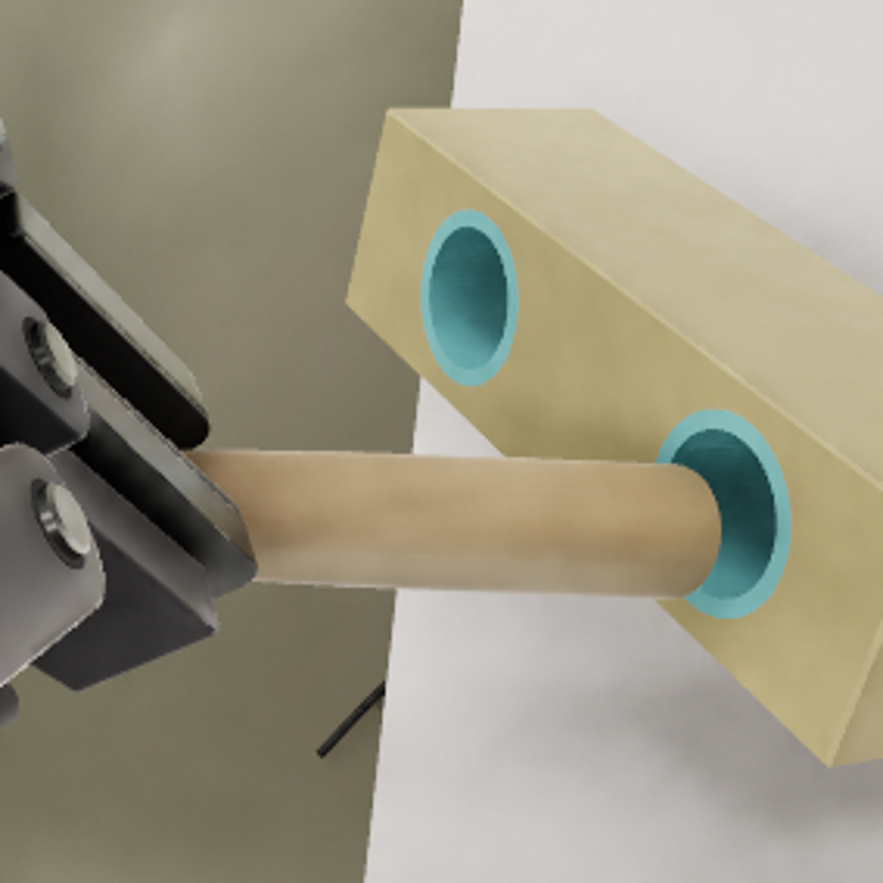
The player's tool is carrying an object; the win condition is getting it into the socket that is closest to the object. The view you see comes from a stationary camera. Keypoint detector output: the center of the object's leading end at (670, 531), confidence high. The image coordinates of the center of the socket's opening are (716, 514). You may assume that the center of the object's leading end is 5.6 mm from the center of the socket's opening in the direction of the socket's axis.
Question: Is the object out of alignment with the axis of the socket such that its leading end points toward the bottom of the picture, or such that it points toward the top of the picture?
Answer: down
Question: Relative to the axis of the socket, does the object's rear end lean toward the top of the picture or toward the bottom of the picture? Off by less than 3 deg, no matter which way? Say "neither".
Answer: up
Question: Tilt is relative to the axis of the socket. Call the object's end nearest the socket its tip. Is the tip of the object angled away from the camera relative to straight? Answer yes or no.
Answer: yes
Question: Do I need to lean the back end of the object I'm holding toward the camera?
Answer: No.
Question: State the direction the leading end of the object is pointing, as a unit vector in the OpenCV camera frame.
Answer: [0.87, 0.04, 0.49]
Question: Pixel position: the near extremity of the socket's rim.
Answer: (775, 507)
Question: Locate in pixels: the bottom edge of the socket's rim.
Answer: (727, 599)
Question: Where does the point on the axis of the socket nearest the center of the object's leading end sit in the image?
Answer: (675, 518)
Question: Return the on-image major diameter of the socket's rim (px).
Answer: 171 px
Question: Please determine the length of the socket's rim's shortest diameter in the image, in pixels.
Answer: 113 px
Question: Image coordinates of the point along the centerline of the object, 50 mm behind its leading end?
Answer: (288, 517)
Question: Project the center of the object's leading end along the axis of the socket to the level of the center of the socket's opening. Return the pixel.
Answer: (711, 527)
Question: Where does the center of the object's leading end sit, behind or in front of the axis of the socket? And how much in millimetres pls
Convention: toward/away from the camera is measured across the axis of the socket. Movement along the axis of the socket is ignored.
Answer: behind, 1 mm
